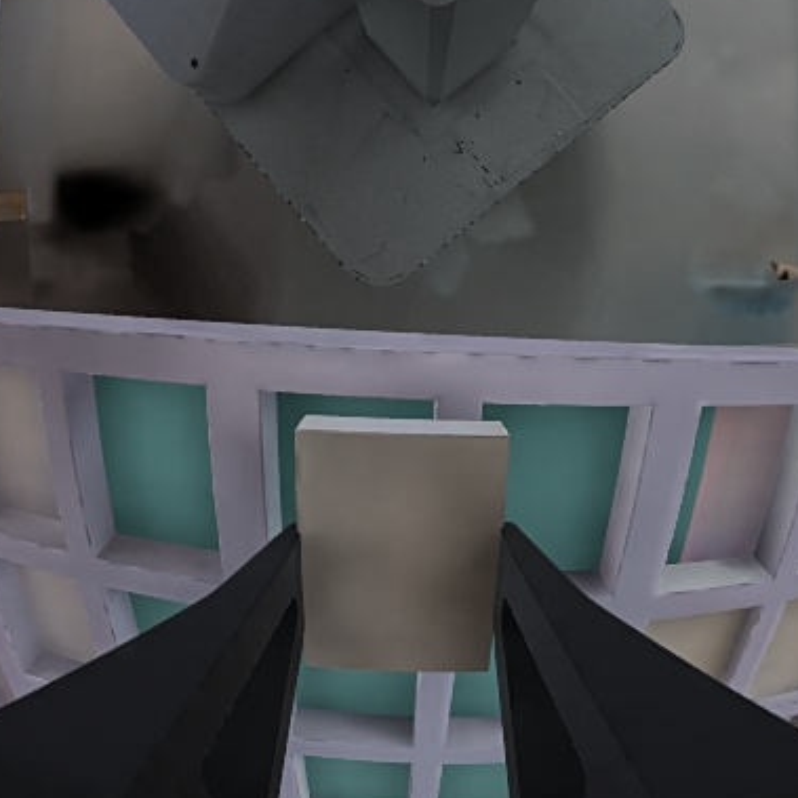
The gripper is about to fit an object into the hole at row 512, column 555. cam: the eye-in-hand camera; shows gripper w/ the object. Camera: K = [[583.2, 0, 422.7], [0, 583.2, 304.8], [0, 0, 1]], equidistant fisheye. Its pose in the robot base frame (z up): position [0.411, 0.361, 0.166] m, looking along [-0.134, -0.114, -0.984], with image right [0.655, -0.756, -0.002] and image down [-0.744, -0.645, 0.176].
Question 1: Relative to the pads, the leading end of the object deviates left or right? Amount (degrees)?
0.0°
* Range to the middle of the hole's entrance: 14.5 cm

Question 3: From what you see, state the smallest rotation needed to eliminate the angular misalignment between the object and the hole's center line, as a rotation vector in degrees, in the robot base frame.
[3, -5, 0]
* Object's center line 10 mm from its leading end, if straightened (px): [398, 571]

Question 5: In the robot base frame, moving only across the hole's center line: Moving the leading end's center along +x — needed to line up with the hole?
Yes
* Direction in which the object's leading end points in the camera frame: [-0.01, -0.07, 1.00]

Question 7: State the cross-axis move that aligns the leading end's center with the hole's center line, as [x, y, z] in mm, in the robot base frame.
[18.8, -31.9, 0.0]

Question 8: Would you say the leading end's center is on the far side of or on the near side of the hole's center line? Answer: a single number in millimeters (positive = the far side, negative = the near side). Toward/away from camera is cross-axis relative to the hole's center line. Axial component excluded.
-13.6

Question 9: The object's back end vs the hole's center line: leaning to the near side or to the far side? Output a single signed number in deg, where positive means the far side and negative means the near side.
-5.8
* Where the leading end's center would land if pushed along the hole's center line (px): [403, 491]
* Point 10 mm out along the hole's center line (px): [563, 534]

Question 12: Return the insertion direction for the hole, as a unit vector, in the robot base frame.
[0.00, 0.00, -1.00]
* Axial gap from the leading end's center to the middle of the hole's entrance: 21.9 mm
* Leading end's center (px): [400, 542]
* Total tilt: 6.1°
